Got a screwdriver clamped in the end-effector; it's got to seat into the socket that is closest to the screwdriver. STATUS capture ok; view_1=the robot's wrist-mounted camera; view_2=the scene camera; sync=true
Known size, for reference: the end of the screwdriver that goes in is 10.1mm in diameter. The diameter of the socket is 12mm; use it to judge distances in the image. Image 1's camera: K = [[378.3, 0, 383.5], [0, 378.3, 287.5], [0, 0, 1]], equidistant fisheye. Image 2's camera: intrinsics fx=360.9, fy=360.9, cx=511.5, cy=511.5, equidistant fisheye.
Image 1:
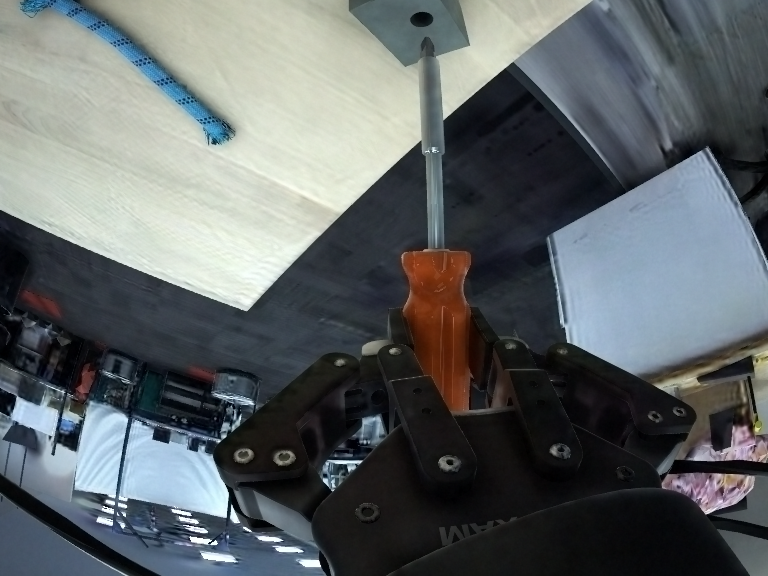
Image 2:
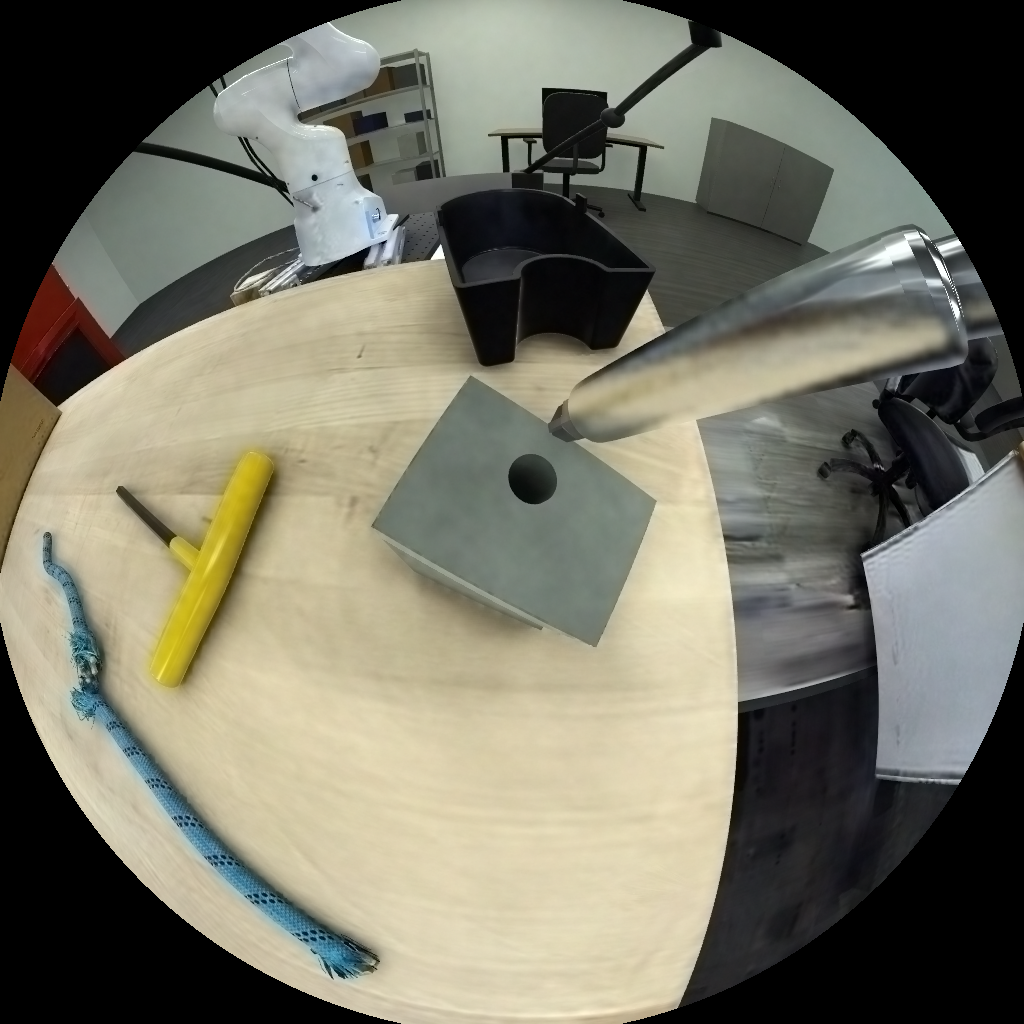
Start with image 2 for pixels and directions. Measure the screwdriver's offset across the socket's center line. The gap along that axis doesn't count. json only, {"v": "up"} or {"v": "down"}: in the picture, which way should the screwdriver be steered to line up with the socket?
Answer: {"v": "down"}
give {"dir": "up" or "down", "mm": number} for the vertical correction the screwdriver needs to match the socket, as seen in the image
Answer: {"dir": "down", "mm": 4.8}
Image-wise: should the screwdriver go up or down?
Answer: Down
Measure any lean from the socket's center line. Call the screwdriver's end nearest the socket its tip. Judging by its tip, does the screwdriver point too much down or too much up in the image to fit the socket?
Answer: up
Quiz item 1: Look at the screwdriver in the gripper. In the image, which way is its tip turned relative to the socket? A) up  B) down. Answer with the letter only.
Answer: A
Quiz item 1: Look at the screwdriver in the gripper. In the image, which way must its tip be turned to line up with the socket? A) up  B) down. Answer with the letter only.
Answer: B
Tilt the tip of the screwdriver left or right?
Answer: Right
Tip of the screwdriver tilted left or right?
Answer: Left
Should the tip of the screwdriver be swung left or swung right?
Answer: It should be swung right.
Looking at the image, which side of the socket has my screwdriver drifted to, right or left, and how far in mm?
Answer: Left, 2.9 mm
